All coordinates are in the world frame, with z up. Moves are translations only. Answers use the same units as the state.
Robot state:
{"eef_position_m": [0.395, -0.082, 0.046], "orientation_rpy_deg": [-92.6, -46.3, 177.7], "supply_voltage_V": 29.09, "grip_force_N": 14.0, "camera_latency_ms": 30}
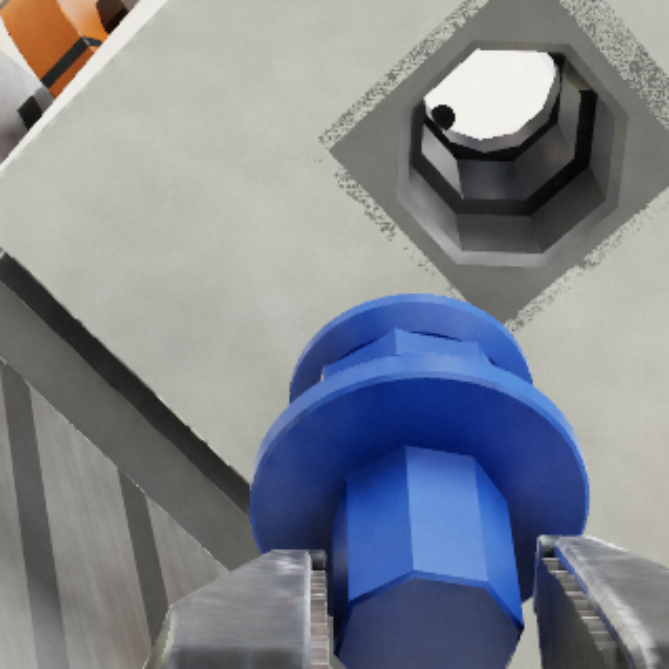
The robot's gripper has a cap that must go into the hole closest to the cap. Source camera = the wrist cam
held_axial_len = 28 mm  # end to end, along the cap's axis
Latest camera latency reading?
30 ms
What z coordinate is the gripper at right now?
0.046
